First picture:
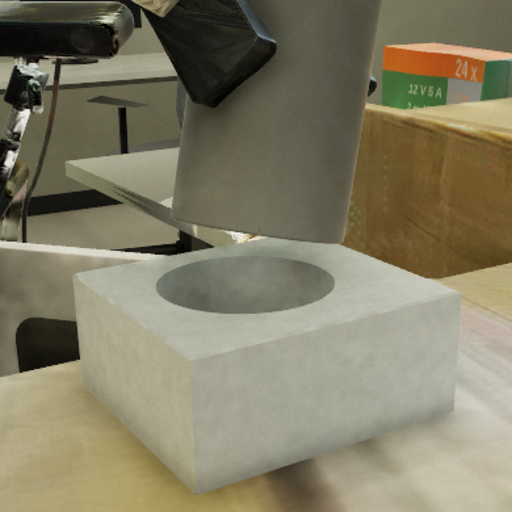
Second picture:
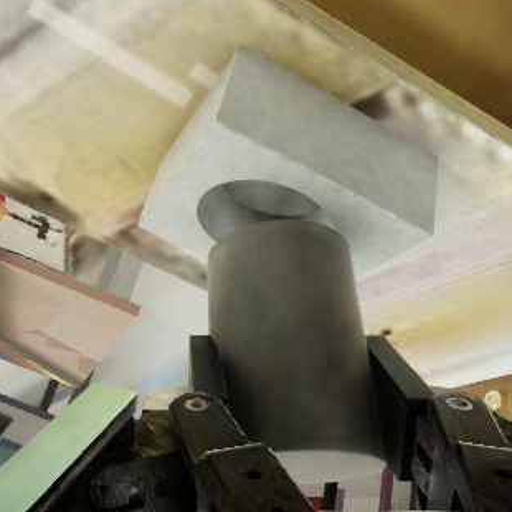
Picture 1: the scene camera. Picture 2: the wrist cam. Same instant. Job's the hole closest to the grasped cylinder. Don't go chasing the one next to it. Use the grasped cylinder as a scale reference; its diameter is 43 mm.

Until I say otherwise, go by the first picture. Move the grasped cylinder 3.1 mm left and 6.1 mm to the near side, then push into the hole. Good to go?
No. Tilt the grasped cylinder's back end 10° left and 12° to the near side, pivoting on its leading end. Then make that move, and push it straight in.
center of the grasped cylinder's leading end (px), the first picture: x=256, y=230
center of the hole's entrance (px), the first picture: x=245, y=282
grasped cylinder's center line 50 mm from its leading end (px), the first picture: x=287, y=22
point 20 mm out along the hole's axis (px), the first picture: x=243, y=202
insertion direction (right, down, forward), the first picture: [0.02, 0.93, 0.35]
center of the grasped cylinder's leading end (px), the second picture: x=277, y=258
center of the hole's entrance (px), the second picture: x=263, y=225
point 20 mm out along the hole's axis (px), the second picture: x=249, y=278
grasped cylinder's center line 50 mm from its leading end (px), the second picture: x=293, y=423
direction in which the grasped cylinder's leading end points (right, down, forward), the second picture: [0.01, -0.85, 0.52]
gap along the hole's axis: 11.4 mm
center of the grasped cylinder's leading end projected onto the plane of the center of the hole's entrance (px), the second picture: x=284, y=228
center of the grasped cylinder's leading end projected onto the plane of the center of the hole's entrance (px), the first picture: x=257, y=274

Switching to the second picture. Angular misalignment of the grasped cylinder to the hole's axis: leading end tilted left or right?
left

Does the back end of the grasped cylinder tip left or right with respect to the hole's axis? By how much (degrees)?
right, 15°
